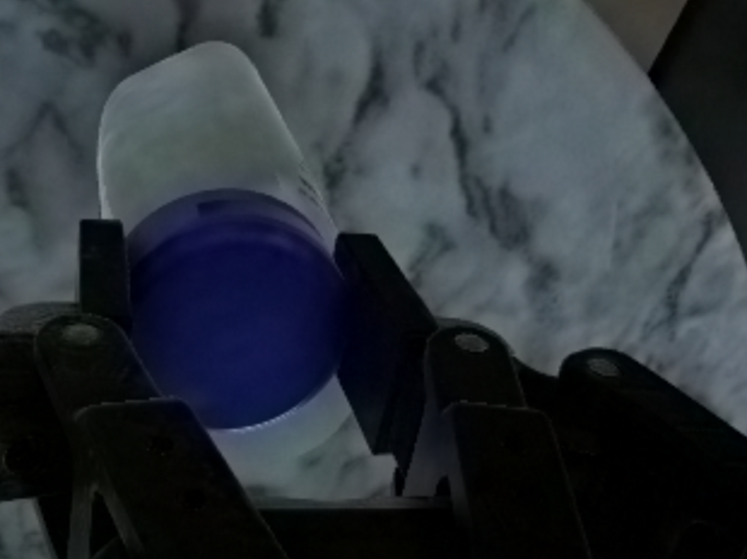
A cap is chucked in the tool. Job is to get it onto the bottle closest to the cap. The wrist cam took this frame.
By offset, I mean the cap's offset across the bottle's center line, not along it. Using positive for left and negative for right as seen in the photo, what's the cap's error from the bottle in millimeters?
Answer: +3.6 mm
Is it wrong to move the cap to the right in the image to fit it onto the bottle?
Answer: No
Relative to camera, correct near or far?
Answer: Far
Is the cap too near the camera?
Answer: Yes
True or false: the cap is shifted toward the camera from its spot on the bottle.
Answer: True
